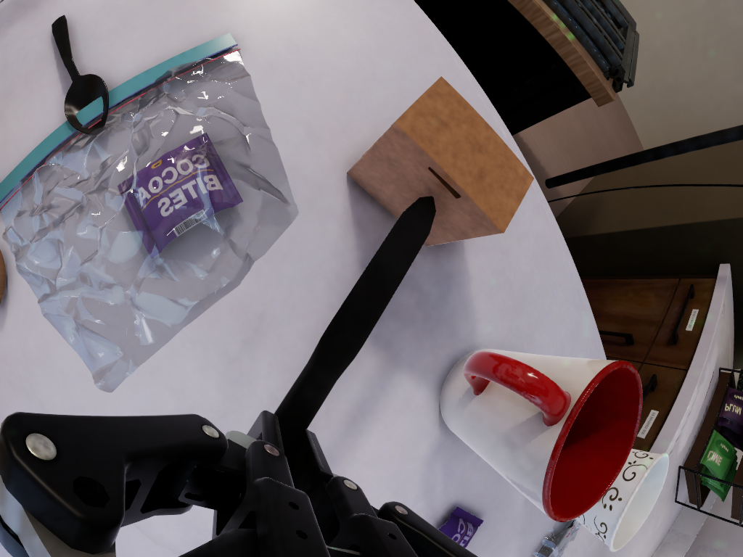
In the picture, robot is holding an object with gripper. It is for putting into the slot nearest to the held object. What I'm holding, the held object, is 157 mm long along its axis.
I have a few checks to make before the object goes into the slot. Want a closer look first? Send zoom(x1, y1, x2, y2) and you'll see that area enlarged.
zoom(300, 90, 500, 290)
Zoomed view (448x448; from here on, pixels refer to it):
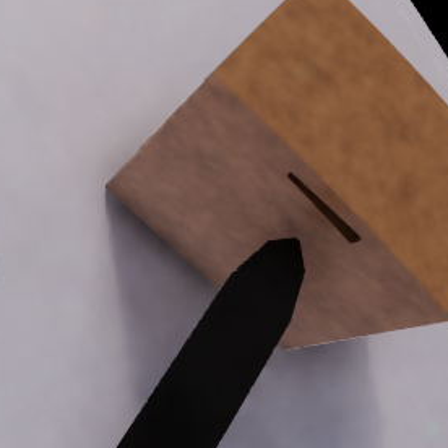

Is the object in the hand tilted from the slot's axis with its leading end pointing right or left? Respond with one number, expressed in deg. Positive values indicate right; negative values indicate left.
-3.9

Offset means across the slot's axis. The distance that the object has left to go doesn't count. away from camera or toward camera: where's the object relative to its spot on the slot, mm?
away from camera, 10.2 mm

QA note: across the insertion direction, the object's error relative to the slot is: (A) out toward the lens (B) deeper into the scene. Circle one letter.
B
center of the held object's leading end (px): (297, 239)
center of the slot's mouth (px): (322, 208)
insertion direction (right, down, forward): [0.59, -0.78, 0.21]
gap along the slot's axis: 3.1 mm
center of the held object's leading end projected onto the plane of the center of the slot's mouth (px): (305, 228)
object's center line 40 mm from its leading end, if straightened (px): (185, 388)
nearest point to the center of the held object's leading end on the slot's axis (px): (314, 219)
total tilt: 4.0°
